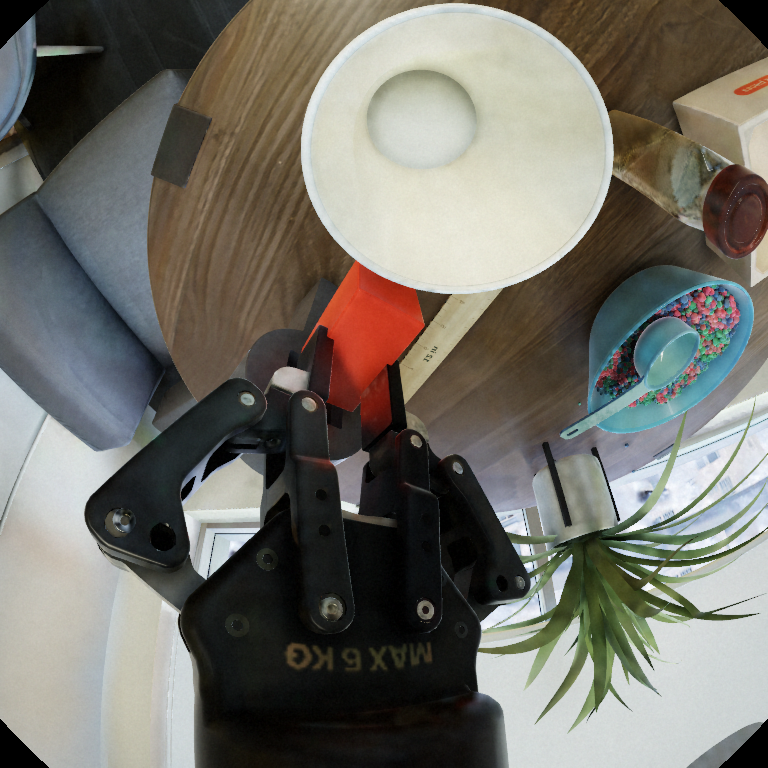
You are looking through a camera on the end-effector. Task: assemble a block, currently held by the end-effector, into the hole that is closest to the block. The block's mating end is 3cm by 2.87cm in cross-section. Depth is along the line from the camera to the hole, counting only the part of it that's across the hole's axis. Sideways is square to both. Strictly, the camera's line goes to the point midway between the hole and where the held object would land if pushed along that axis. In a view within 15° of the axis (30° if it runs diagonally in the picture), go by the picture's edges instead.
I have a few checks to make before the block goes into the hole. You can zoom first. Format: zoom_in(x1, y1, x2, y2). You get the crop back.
zoom_in(250, 260, 460, 470)
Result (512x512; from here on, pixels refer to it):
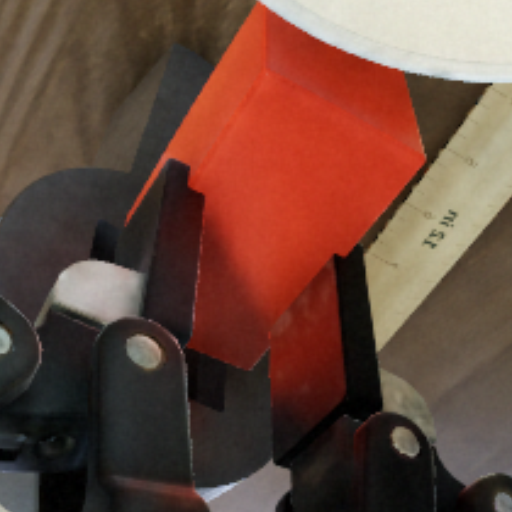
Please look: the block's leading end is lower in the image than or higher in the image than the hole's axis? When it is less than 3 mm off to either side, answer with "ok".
ok
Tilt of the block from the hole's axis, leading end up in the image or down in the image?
down
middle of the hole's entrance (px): (158, 313)
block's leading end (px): (185, 292)
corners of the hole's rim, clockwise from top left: (98, 217), (230, 288), (223, 414), (71, 345)
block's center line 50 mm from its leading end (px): (330, 104)
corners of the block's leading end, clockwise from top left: (126, 216), (250, 272), (249, 374), (107, 317)
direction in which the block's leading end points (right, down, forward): [-0.56, 0.61, 0.56]
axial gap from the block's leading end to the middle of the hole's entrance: 9 mm
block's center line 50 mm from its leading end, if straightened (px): (361, 137)
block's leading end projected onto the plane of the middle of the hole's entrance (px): (160, 314)
